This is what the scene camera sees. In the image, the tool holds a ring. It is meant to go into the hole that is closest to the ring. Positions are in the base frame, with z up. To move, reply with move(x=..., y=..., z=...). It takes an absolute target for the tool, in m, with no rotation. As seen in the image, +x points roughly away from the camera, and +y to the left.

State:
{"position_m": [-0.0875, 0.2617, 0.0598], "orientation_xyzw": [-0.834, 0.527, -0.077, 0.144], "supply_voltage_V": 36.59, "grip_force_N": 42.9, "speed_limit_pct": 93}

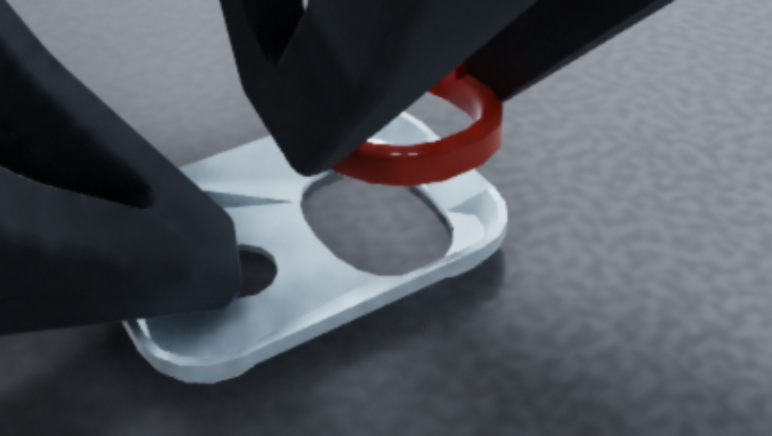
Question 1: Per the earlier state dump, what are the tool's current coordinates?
[-0.0875, 0.2617, 0.0598]
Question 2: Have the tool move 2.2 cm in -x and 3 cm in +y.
move(x=-0.1095, y=0.2917, z=0.0598)
